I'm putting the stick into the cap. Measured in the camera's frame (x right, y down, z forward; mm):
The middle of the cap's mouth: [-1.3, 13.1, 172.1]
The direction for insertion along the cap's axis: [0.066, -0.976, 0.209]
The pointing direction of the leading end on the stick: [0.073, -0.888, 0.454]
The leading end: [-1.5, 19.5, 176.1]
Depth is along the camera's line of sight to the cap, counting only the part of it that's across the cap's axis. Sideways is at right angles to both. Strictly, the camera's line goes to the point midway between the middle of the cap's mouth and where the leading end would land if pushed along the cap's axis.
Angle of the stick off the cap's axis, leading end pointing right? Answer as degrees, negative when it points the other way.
+1
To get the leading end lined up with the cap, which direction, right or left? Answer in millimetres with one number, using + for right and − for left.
0
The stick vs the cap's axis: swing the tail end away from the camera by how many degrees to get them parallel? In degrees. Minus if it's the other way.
+15
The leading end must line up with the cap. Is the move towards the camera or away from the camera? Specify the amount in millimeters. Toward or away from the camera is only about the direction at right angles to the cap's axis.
Towards, 5 mm
